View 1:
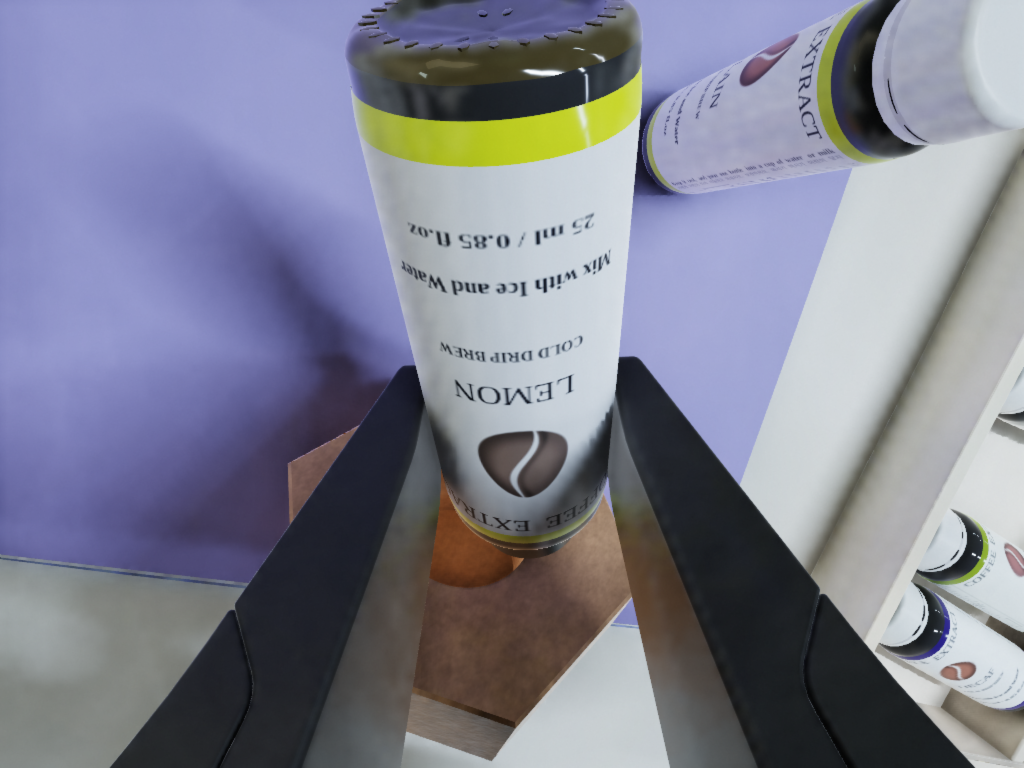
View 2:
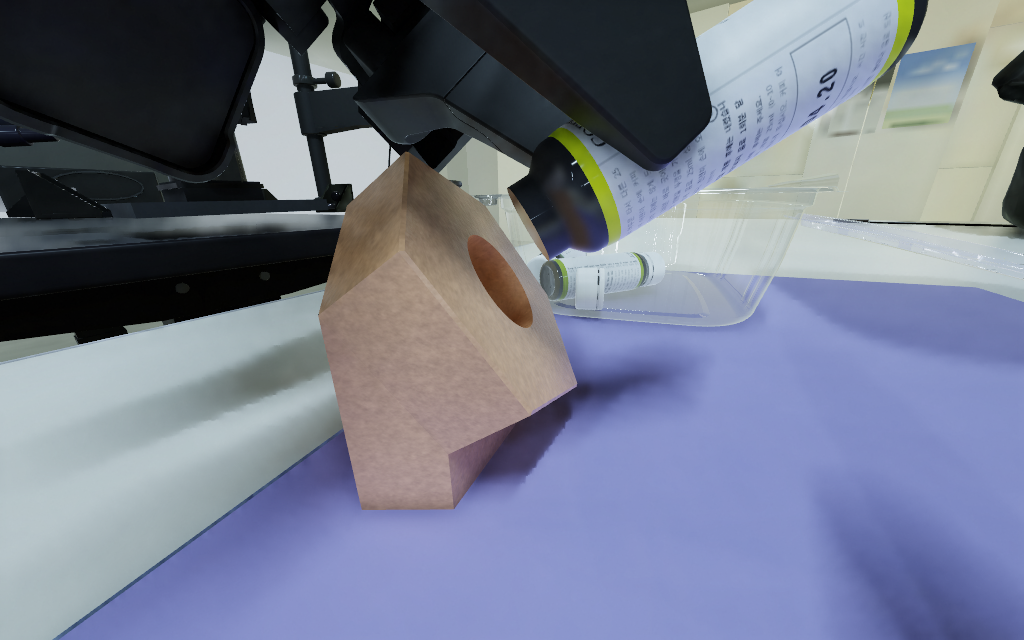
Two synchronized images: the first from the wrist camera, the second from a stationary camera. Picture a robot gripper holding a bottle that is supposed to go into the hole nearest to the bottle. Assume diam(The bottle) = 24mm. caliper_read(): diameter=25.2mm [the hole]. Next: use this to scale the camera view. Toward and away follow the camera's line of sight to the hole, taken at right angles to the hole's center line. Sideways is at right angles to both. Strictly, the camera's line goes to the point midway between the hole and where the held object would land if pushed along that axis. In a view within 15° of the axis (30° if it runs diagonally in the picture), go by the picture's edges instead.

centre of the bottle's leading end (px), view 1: (529, 512)
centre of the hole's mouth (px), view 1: (464, 521)
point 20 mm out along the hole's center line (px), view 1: (483, 453)
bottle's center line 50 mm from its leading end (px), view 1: (508, 239)
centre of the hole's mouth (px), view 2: (502, 280)
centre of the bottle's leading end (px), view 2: (528, 225)
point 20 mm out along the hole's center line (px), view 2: (576, 232)
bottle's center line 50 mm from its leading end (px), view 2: (757, 80)
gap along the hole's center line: 13.3 mm
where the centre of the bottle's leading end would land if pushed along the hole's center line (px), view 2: (476, 261)
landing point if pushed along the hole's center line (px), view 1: (512, 553)

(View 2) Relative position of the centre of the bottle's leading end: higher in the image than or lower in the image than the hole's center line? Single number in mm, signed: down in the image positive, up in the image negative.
-6.7

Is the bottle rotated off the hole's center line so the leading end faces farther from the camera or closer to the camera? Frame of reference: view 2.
closer

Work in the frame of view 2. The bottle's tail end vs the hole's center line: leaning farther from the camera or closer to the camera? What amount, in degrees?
farther, 15°

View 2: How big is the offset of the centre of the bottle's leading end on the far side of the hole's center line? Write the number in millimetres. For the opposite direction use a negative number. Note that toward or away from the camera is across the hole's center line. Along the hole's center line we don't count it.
-7.9

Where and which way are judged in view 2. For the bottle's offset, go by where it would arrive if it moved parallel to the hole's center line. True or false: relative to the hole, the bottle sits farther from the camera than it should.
False
